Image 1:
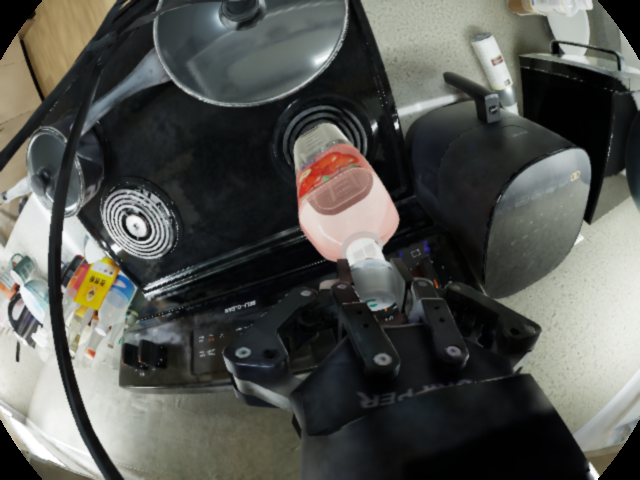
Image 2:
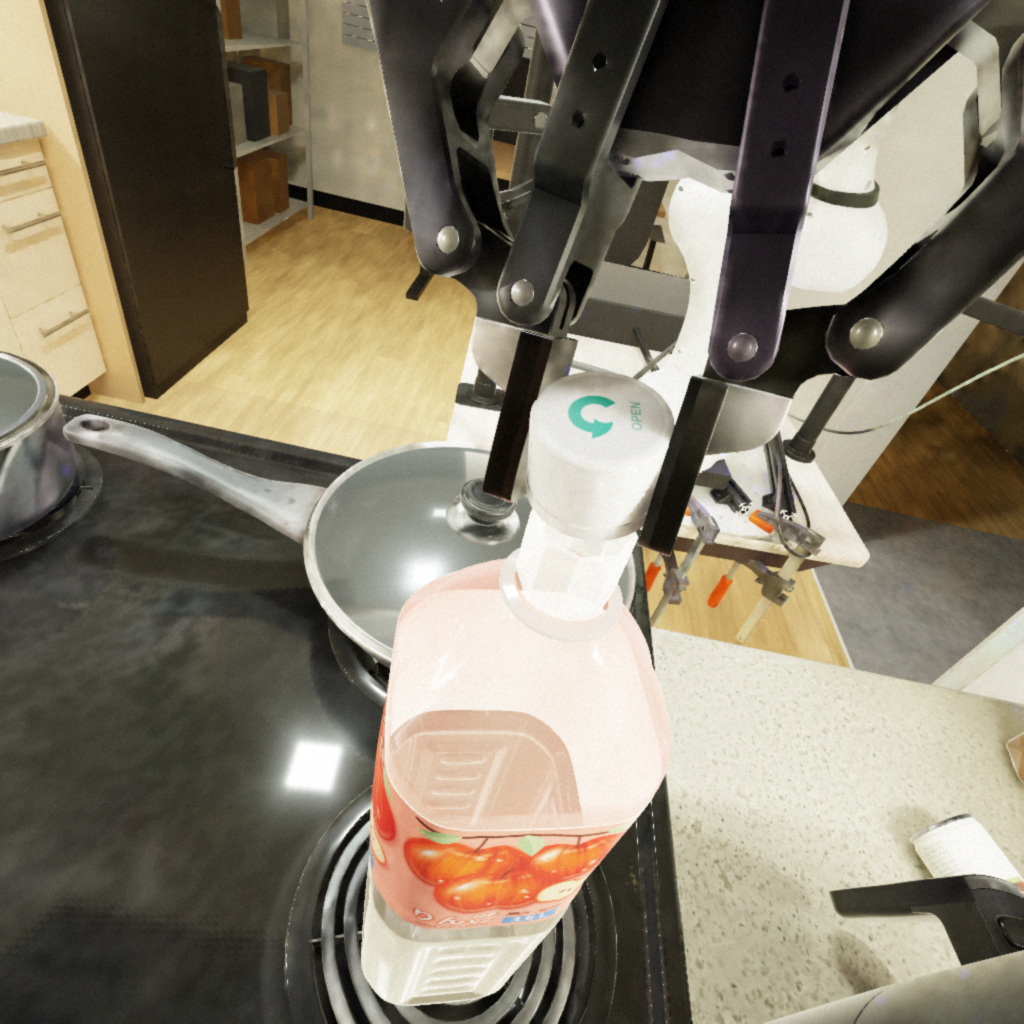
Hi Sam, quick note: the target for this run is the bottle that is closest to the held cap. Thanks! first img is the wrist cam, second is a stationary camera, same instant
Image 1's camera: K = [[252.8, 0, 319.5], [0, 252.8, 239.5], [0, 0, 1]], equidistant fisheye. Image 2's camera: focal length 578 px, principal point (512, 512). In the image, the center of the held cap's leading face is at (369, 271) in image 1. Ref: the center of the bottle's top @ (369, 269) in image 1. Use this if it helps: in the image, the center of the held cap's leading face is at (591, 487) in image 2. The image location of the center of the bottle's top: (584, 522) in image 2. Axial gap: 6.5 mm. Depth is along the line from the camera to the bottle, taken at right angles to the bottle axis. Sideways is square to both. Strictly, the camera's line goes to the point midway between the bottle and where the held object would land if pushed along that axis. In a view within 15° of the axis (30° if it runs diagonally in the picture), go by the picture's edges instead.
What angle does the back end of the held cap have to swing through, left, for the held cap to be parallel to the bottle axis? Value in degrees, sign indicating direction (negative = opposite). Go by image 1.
-10
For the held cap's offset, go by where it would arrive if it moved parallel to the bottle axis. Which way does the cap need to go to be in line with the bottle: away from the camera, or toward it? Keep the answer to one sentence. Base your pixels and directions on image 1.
It needs to go away from the camera.
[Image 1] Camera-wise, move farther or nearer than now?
Farther
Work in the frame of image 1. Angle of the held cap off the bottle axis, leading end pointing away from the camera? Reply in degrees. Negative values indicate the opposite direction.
-11
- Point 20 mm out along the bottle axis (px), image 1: (376, 291)
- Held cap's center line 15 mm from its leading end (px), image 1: (372, 291)
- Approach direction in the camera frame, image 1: [-0.11, -0.60, 0.79]
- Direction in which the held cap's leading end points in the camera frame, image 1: [0.00, -0.78, 0.62]
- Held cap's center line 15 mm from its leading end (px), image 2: (598, 442)
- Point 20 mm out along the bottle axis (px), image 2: (609, 455)
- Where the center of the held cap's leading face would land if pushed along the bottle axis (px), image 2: (584, 508)
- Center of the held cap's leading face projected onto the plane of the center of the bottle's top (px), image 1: (367, 264)
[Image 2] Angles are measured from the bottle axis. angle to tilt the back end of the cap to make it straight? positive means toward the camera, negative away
-13°
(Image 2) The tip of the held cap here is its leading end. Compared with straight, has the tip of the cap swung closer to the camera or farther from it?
farther
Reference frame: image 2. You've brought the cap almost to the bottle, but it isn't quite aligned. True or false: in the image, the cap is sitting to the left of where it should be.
True
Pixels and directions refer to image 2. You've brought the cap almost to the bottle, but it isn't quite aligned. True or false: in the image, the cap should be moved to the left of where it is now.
False
